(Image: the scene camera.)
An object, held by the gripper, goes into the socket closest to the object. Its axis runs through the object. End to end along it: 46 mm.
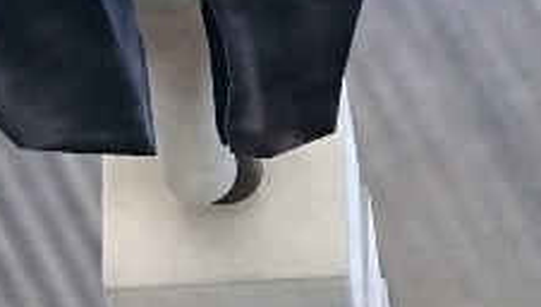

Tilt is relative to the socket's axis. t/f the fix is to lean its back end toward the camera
false
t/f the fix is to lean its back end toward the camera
false
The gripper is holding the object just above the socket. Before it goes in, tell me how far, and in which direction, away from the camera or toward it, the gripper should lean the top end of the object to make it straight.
3 degrees, away from the camera
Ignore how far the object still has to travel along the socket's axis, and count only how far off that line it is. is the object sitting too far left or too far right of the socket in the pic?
too far left
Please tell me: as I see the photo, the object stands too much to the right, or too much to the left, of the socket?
Too much to the left
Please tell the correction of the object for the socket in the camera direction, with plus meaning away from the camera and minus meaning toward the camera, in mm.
+2.2 mm
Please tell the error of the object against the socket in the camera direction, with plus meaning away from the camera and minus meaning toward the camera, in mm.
-2.2 mm
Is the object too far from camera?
No
